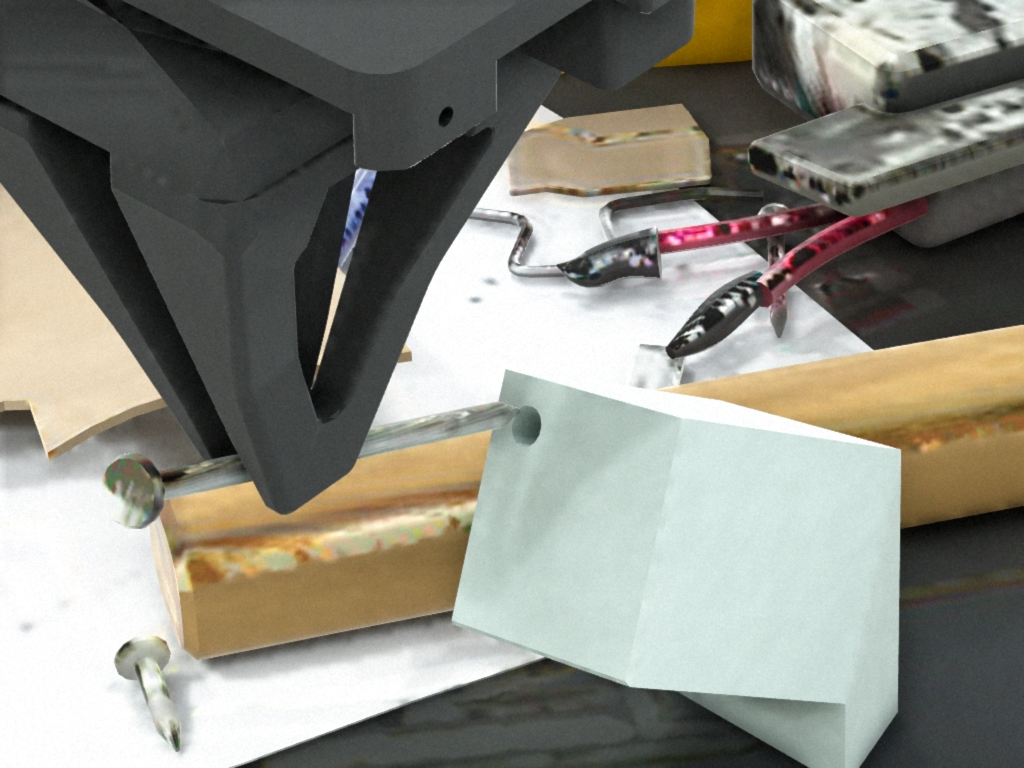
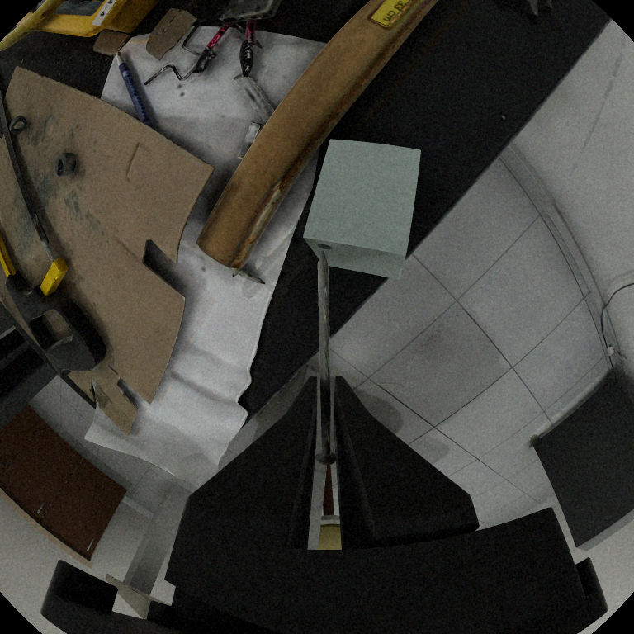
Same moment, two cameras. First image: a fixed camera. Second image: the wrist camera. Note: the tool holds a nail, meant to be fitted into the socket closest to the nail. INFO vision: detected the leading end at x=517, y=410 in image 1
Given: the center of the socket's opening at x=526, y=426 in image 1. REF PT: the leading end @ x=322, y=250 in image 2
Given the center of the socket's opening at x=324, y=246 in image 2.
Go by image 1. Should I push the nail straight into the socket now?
No. Tilt the nail's rear end 12° up in the image and 12° away from the camera, pivoting on its leading end. Move the nail 2.1 mm down in the image. Then push it straight in.
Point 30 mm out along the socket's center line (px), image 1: x=376, y=405
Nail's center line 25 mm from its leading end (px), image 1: x=416, y=431
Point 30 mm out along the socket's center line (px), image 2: x=306, y=321
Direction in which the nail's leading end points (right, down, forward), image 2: [-0.02, -1.00, -0.08]
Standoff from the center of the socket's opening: 2.4 mm
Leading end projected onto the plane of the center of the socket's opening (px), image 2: x=323, y=245
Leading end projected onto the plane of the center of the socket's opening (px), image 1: x=529, y=412
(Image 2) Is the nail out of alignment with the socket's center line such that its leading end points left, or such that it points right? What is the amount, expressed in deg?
15° left
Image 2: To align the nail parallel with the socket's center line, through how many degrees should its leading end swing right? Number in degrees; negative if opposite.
15
